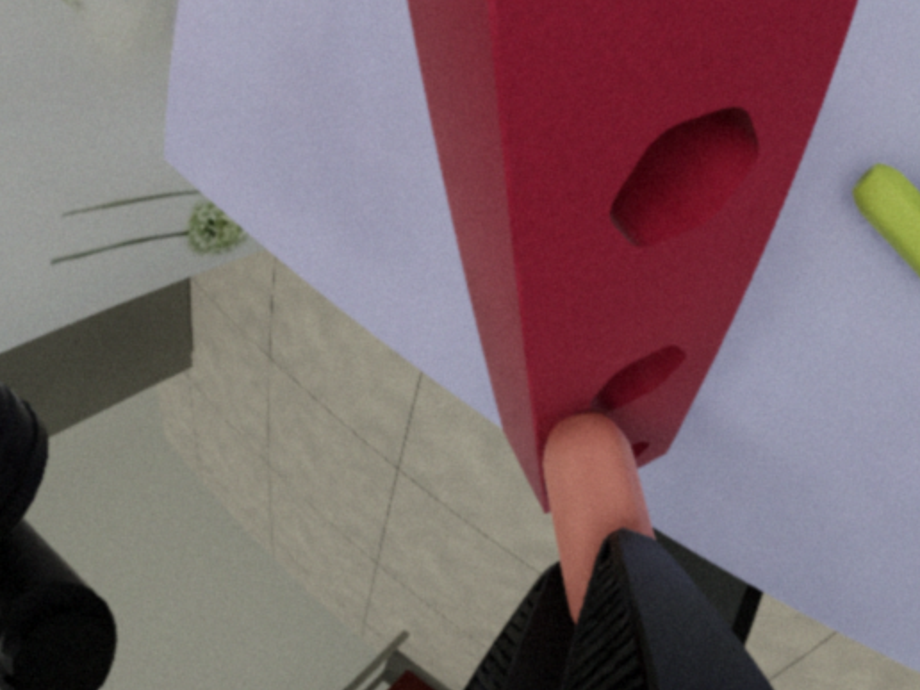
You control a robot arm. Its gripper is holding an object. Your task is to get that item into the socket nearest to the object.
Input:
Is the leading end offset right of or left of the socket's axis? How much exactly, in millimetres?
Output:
left, 17 mm
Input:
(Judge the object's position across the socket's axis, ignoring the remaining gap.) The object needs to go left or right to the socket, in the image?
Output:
Right
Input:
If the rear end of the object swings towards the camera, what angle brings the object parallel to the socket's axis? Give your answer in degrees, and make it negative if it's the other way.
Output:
-10
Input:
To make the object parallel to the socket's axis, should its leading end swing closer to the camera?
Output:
yes
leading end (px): [580, 425]
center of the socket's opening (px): [639, 380]
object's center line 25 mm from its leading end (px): [602, 523]
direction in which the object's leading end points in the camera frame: [-0.17, -0.73, 0.66]
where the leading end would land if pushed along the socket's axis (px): [576, 418]
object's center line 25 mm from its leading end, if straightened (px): [631, 515]
